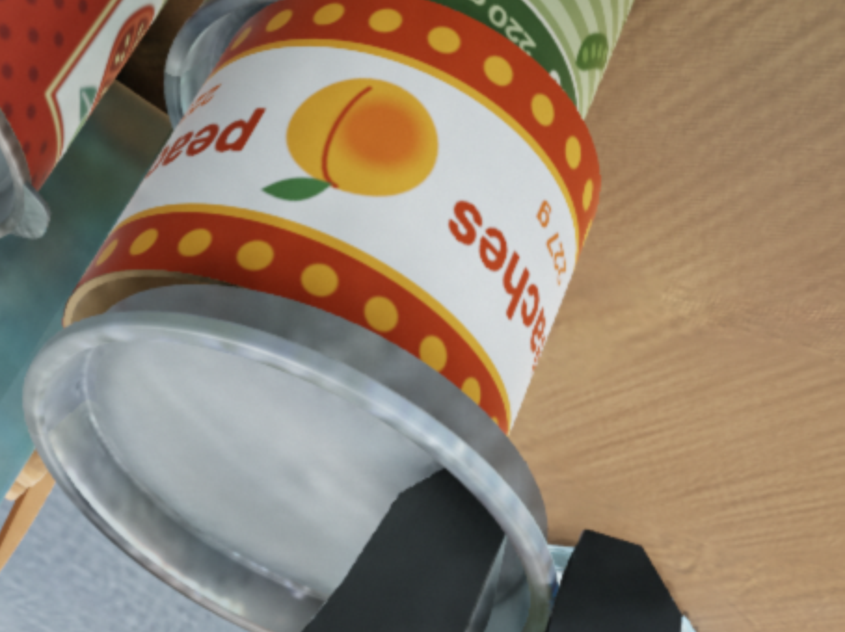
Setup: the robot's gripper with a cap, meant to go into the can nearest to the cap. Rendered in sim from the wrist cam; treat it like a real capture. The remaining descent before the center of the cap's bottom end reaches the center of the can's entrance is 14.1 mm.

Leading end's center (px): [302, 464]
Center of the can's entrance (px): [266, 418]
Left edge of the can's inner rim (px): [70, 321]
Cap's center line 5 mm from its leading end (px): [286, 497]
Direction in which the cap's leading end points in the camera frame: [0.42, -0.75, 0.51]
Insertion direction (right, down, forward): [0.42, -0.81, 0.41]
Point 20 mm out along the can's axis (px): [205, 536]
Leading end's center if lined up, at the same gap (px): [224, 500]
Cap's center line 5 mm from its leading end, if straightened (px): [286, 499]
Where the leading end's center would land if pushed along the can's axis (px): [347, 372]

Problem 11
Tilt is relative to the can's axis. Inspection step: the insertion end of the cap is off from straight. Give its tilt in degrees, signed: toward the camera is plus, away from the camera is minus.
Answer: -6°

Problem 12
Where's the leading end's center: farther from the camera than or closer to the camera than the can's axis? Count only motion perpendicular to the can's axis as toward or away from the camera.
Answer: Closer

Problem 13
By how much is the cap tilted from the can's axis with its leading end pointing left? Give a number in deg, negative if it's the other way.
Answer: -2

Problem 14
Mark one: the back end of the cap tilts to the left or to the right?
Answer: left
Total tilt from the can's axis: 7°
